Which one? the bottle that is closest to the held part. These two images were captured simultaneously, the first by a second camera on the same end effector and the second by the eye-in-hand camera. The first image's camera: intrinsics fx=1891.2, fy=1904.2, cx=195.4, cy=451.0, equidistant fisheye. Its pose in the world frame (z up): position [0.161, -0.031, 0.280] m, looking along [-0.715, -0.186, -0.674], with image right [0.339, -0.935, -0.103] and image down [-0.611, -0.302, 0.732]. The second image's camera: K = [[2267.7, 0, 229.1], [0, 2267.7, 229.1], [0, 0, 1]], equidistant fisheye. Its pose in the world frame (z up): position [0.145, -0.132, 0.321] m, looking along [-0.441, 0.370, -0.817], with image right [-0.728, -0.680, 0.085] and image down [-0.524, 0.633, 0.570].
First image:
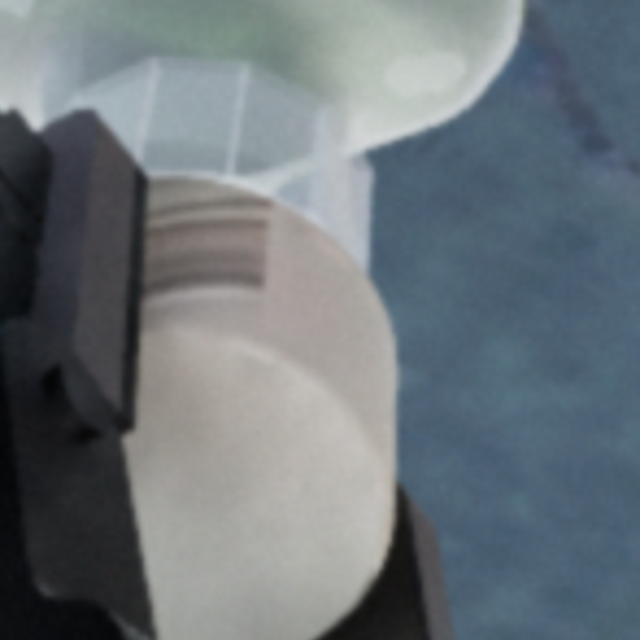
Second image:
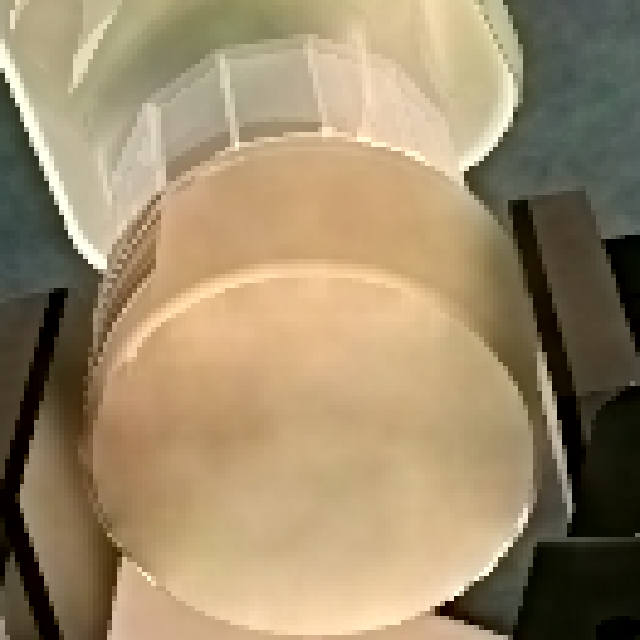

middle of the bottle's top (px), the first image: [184, 311]
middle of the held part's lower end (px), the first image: [174, 369]
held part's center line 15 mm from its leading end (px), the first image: [159, 479]
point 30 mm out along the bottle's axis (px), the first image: [143, 573]
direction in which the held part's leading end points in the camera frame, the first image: [0.07, -0.62, 0.78]
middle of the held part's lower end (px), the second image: [314, 333]
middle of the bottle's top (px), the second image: [303, 283]
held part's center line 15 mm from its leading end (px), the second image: [312, 430]
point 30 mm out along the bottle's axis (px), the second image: [345, 505]
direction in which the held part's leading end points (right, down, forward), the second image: [0.04, -0.49, 0.87]
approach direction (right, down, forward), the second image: [-0.09, -0.57, 0.82]
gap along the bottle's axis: 0.70 cm
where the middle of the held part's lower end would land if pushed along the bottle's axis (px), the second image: [305, 285]
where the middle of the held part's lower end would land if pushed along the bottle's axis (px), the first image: [182, 313]
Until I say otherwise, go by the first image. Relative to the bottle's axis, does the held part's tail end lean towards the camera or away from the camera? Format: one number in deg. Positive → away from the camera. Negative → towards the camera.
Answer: -9
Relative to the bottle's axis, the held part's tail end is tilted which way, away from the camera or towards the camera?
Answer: towards
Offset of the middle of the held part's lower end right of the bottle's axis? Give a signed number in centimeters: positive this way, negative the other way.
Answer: -0.01
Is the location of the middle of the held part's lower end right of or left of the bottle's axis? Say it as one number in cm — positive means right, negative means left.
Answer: -0.01
